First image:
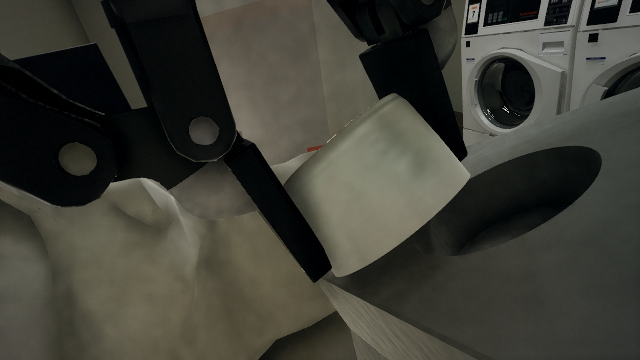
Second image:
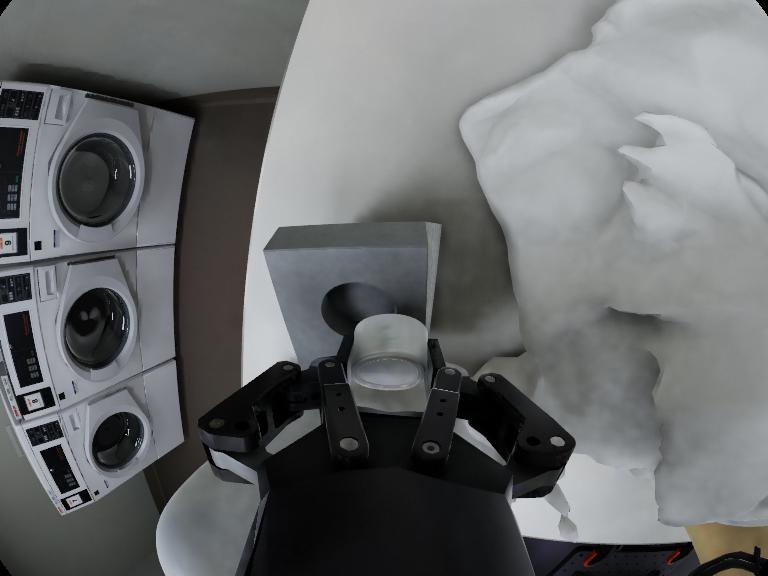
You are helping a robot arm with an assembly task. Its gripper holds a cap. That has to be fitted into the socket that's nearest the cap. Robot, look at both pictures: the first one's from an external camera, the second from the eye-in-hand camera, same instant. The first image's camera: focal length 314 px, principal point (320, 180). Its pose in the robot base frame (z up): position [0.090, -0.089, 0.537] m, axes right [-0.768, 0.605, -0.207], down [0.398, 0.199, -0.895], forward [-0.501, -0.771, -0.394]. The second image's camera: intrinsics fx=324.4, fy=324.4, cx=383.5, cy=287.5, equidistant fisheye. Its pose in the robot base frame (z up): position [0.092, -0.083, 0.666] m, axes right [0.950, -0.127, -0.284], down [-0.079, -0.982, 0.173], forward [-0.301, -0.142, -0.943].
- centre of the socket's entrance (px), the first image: (490, 198)
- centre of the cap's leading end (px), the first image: (398, 226)
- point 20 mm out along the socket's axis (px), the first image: (445, 133)
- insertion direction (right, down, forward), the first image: [0.58, 0.82, 0.05]
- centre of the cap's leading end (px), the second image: (391, 336)
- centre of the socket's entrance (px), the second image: (358, 313)
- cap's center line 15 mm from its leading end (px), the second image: (390, 357)
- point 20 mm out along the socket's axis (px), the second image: (354, 337)
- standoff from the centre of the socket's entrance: 6 mm
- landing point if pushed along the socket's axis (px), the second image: (391, 329)
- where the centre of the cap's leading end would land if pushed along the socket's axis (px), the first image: (410, 243)
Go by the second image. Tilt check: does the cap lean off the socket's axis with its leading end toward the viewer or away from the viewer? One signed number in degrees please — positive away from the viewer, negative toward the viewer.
-9
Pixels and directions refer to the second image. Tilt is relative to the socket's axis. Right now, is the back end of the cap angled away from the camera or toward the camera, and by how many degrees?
Away from the camera, 9 degrees
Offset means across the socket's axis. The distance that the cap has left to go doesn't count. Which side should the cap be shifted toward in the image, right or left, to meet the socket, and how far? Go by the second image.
Left, 21 mm
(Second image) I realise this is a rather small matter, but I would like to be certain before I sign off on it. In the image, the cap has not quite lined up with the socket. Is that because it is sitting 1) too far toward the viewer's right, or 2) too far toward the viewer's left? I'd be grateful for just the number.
1
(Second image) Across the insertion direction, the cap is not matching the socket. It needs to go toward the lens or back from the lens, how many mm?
Toward the lens, 10 mm.
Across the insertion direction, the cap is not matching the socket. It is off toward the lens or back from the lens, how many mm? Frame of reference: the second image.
Back from the lens, 10 mm.
